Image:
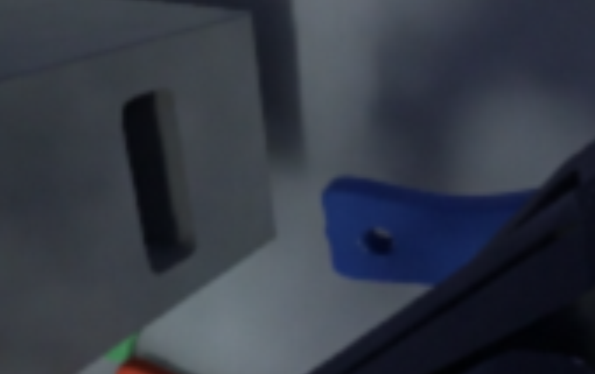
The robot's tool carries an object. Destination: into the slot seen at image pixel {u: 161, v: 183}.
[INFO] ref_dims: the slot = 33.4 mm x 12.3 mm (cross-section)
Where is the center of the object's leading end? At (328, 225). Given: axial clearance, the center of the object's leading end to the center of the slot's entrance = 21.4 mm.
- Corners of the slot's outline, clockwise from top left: (117, 102), (171, 84), (198, 251), (151, 280)
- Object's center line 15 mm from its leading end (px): (401, 236)
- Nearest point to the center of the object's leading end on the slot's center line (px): (266, 201)
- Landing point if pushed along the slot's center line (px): (234, 209)
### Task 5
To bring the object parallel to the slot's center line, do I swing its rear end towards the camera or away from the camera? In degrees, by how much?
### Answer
7° towards
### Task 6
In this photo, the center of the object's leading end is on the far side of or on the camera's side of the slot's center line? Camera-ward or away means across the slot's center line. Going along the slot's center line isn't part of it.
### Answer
Far side
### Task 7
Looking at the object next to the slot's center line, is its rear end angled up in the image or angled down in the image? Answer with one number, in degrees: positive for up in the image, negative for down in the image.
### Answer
2
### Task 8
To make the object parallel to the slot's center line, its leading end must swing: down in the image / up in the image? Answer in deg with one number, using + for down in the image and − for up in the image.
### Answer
-2
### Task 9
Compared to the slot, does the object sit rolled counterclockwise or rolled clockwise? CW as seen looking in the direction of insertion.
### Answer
Counterclockwise
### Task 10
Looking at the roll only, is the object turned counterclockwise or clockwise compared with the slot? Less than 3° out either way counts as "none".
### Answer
Counterclockwise
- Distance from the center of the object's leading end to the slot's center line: 21.7 mm
